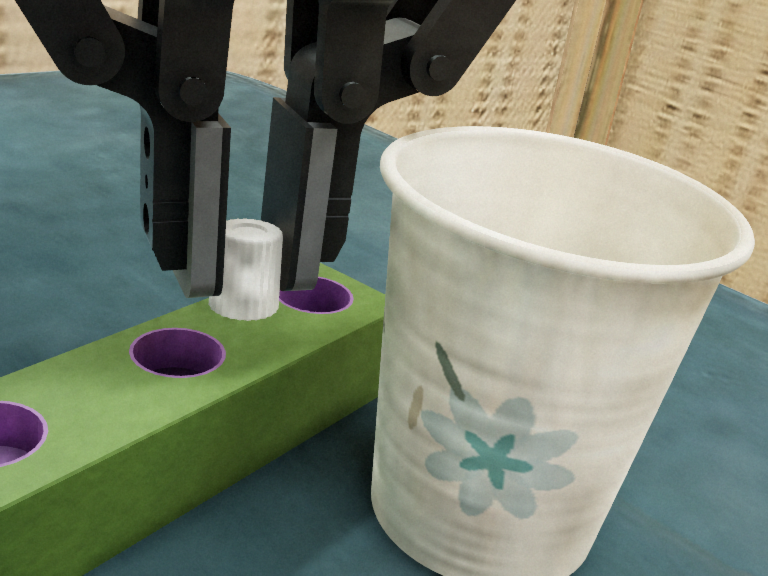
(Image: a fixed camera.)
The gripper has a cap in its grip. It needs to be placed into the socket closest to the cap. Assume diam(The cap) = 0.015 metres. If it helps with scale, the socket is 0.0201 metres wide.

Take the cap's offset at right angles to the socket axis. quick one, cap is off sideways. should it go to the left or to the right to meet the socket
to the left
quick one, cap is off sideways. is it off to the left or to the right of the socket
to the right
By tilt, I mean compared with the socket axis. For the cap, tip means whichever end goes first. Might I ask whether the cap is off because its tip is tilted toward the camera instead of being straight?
Yes
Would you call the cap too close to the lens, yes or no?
Yes
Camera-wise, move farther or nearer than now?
Farther
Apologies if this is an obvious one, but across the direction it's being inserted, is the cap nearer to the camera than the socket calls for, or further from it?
nearer
